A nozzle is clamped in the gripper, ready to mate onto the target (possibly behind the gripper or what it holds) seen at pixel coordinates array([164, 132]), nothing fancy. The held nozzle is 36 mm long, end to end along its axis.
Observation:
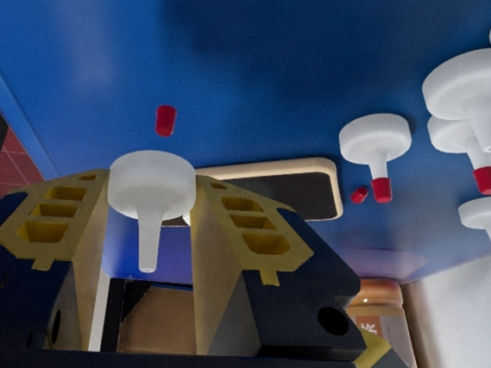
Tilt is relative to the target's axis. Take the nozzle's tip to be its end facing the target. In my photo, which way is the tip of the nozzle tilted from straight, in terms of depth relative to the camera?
Away from the camera

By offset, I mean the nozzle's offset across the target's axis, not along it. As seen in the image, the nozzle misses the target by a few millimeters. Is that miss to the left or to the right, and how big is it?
To the left, 2.3 mm

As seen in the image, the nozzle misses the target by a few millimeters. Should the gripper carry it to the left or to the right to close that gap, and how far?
To the right, 2.3 mm

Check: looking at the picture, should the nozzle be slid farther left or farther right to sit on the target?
Farther right

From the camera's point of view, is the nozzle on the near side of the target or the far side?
The near side.

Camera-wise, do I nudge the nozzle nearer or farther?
farther

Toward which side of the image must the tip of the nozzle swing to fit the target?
Right

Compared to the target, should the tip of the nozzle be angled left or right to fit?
Right.

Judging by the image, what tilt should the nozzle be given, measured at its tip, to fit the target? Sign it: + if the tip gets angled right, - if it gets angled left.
4°
